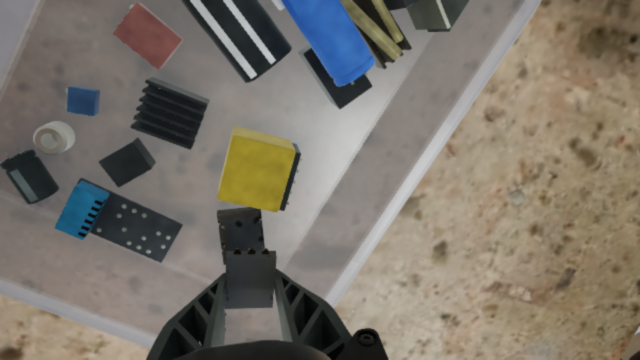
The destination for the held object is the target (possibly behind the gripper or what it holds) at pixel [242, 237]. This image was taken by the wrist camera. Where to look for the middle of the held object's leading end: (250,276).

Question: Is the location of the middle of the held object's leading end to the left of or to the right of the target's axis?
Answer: Right

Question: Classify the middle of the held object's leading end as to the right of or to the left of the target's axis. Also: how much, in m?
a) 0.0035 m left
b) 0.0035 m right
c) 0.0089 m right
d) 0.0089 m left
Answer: b

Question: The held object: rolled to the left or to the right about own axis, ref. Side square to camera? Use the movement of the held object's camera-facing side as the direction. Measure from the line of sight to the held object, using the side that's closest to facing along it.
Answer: Right

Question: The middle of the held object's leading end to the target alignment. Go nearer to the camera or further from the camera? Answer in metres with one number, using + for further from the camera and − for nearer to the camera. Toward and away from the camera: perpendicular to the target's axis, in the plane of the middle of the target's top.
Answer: -0.0067

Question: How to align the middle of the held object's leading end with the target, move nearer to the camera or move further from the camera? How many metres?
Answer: 0.0067 m nearer

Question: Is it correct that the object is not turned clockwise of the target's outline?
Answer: No

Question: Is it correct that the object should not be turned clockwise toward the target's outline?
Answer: Yes

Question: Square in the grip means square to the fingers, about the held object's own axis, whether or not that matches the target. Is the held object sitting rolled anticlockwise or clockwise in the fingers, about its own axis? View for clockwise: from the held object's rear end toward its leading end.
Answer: Clockwise

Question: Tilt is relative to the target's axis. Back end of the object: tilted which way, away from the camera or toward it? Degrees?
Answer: Away from the camera, 7°

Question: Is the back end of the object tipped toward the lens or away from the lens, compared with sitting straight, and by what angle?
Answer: Away from the lens, 7°
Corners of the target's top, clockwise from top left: (216,214), (261,209), (266,260), (223,265)
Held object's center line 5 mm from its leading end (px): (250,284)
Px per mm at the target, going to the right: 2.2
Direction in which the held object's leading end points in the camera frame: [-0.16, -0.43, 0.89]
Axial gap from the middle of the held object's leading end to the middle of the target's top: 0.0226 m
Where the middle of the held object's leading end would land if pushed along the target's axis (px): (249,250)
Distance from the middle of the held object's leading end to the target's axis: 0.0076 m
